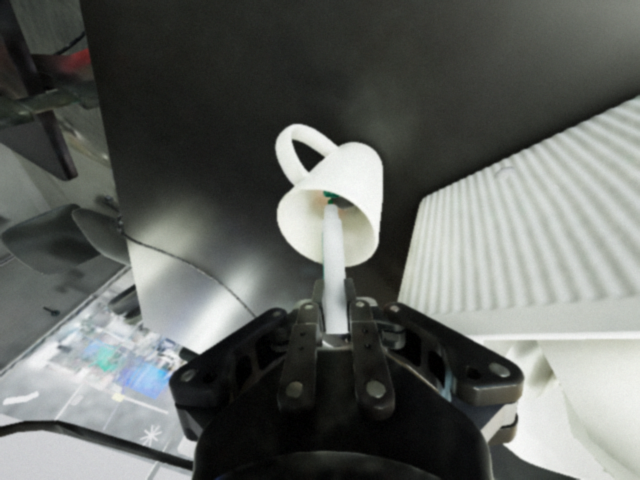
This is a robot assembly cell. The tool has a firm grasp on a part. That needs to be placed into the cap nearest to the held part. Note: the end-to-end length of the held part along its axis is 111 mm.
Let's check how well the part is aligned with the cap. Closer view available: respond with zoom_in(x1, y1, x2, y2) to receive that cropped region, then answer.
zoom_in(280, 170, 380, 270)
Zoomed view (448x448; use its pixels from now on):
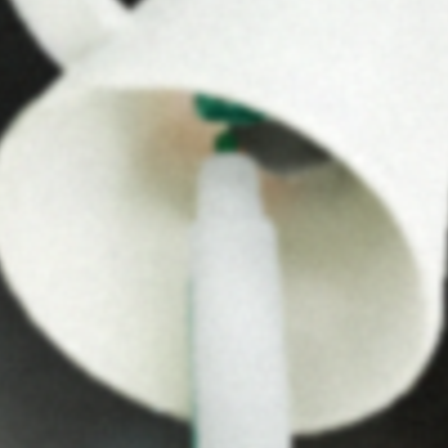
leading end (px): (225, 133)
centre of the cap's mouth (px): (235, 114)
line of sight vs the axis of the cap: 76°
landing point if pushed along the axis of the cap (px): (226, 119)
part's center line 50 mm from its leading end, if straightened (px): (216, 380)
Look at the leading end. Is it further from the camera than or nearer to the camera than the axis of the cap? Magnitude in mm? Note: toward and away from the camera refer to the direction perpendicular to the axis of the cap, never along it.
Unclear from this view: somewhere between 2.0 mm further and 17.0 mm further. I'd look again from closer, or from another side.
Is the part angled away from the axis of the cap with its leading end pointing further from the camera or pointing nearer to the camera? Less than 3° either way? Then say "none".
further
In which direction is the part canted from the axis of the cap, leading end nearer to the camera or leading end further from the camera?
further
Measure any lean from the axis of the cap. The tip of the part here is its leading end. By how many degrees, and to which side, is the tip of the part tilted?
4° to the left
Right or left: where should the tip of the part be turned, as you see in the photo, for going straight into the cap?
right
